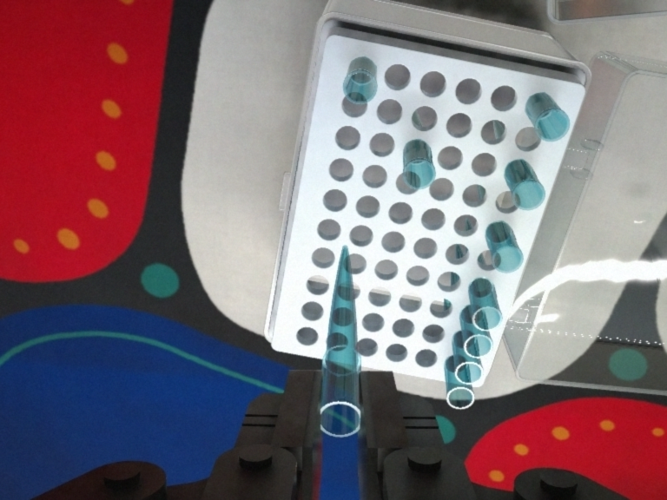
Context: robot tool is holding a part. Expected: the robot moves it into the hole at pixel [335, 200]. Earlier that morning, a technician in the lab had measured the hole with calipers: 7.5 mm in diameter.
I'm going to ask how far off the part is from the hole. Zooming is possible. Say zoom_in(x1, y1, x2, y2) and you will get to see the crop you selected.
zoom_in(260, 180, 420, 340)
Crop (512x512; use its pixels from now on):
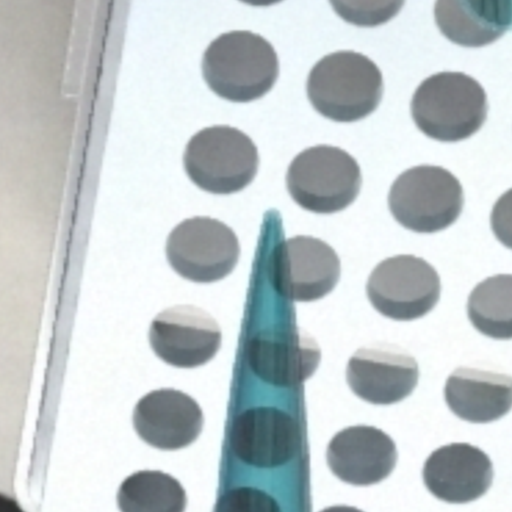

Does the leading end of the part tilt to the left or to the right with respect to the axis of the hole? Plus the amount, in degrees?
1° left

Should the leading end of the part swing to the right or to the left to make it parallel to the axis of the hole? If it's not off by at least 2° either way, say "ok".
ok

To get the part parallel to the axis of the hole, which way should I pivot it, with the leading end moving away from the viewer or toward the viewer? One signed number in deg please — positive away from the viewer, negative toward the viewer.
1

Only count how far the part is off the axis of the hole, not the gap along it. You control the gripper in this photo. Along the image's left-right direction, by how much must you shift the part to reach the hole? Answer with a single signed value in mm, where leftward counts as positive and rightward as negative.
+4.4 mm

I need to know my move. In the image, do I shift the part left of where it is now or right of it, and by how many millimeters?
Left of it, 4.4 mm

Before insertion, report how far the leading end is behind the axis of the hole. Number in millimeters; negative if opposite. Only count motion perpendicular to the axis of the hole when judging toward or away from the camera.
-0.5

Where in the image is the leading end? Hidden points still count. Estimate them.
x=272, y=215

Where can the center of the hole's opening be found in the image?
x=240, y=66

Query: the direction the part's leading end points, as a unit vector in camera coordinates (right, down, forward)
[0.03, -0.47, 0.88]

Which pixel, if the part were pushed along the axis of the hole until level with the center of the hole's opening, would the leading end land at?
x=285, y=66
